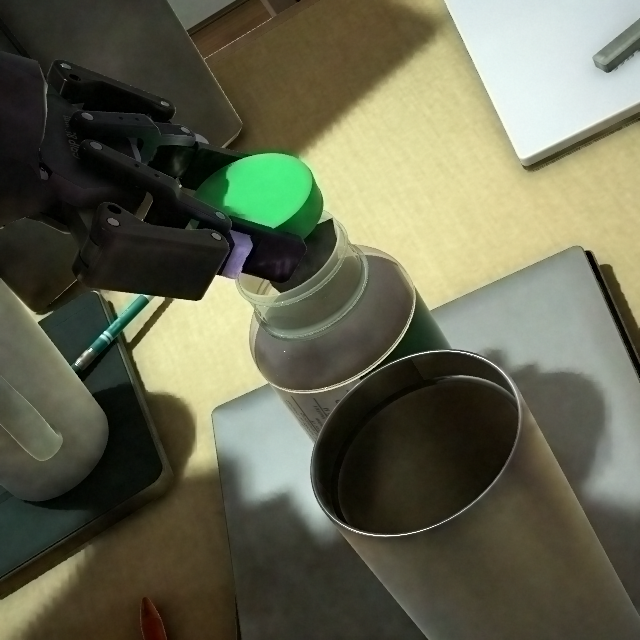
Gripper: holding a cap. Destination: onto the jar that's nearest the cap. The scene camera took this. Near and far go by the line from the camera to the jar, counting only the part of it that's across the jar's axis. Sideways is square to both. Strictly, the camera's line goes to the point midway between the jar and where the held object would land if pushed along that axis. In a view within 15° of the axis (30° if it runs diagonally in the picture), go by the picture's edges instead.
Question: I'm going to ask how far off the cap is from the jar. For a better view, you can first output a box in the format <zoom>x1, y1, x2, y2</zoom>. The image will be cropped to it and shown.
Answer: <zoom>200, 130, 440, 370</zoom>
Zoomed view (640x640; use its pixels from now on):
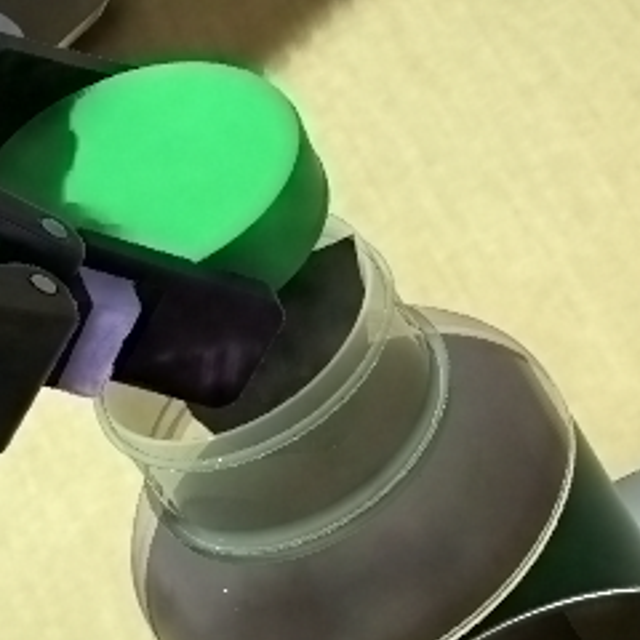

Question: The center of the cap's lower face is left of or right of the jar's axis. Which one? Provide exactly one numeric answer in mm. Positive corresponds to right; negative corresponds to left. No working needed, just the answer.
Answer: -2

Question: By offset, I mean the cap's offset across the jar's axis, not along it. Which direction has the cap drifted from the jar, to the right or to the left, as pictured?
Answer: It has drifted to the left.

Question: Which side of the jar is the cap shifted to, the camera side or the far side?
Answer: The far side, 22 mm.

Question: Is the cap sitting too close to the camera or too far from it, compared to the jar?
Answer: Too far
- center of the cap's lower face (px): (158, 234)
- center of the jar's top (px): (229, 323)
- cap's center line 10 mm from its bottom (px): (139, 190)
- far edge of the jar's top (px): (175, 244)
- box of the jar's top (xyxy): [90, 205, 372, 446]
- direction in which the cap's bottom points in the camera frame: [0.28, 0.70, 0.66]
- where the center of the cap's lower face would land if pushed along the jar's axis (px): (176, 261)
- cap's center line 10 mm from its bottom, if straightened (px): (130, 194)
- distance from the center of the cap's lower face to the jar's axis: 22 mm
